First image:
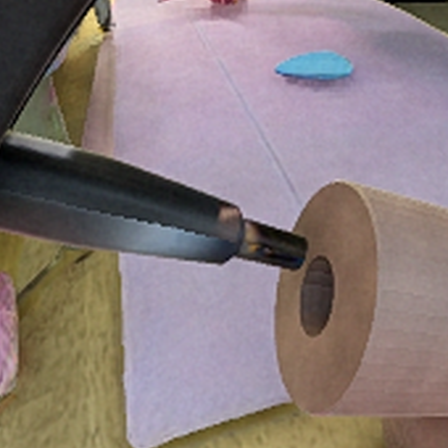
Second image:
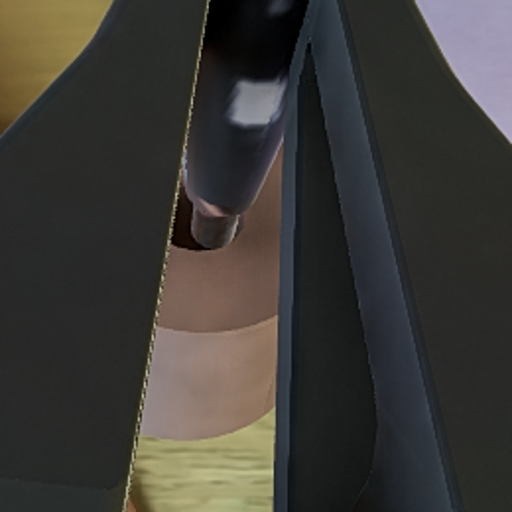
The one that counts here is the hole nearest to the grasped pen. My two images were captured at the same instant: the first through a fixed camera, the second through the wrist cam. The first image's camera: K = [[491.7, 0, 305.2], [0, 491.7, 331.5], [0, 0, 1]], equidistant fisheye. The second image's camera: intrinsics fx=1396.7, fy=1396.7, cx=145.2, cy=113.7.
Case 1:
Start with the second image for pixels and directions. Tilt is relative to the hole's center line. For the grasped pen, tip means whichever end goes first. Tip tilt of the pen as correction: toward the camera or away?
As correction, the tip should be tilted 8° toward the camera.
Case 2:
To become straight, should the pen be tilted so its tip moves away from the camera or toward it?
It should be tilted so its tip moves toward the camera.
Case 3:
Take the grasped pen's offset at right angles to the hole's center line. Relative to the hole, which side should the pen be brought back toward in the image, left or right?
Left
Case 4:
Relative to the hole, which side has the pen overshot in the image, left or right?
Right
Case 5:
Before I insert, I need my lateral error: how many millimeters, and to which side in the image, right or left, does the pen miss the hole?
3 mm, right
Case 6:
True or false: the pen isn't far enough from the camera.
True
